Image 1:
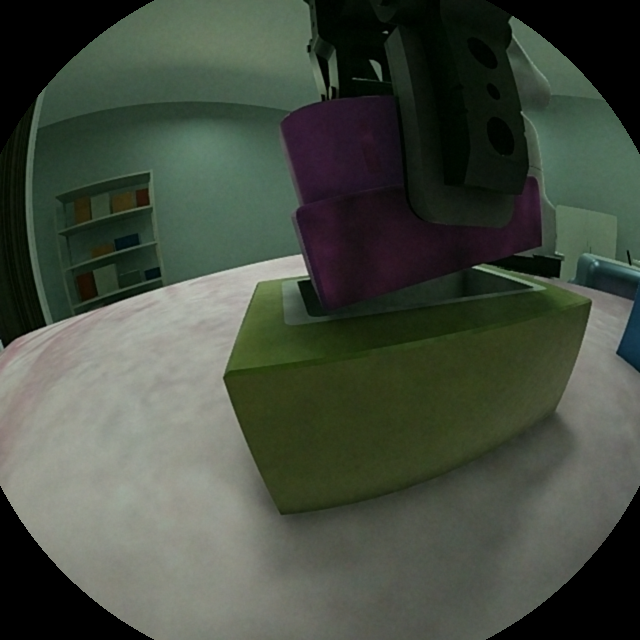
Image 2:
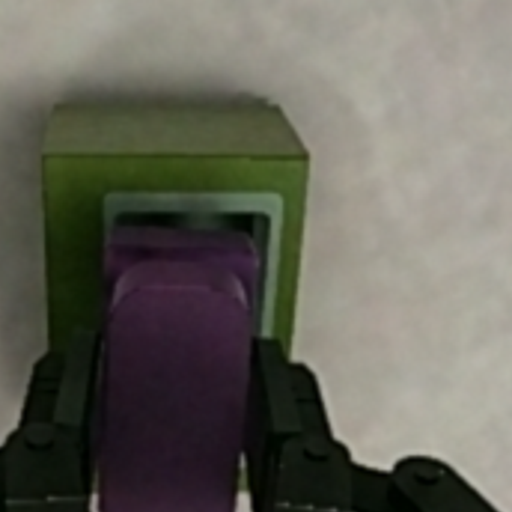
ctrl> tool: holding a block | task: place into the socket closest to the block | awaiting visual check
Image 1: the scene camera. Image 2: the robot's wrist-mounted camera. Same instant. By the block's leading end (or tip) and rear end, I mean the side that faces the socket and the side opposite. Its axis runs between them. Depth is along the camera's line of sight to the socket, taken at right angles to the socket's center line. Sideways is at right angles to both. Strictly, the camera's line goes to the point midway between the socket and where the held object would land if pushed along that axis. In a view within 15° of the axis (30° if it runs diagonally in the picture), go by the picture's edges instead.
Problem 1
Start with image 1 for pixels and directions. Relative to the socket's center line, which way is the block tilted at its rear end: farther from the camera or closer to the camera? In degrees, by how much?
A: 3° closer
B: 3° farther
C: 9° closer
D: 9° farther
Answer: C
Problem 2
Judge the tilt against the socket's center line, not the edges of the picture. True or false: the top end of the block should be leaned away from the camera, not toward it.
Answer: True
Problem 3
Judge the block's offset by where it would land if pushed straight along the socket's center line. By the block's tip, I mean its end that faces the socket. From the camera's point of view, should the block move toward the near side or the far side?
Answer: Toward the far side.
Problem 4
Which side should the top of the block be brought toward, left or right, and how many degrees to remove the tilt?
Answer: Right, 8°
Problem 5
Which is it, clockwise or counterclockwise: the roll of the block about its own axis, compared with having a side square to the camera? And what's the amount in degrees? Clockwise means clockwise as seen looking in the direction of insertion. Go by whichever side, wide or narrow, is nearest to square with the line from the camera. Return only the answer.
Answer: 31° counterclockwise
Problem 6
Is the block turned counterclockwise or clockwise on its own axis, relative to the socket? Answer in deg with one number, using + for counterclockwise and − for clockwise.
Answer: -1
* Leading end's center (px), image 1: [429, 255]
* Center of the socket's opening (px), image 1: [420, 281]
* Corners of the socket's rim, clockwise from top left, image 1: [296, 280], [466, 265], [536, 287], [309, 318]
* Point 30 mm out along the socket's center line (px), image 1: [416, 173]
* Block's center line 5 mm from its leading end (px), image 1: [427, 236]
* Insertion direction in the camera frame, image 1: [0.09, 0.93, 0.36]
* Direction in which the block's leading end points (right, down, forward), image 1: [0.26, 0.87, 0.43]
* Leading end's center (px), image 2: [172, 362]
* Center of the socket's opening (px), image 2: [187, 343]
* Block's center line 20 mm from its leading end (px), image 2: [173, 397]
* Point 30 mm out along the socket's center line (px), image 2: [198, 417]
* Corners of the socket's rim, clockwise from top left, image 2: [114, 211], [271, 212], [249, 453], [113, 455]
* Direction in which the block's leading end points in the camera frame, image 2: [0.04, -0.23, 0.97]
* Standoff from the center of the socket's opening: 8 mm
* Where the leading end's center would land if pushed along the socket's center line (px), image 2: [170, 345]
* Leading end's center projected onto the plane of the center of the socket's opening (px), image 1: [429, 284]
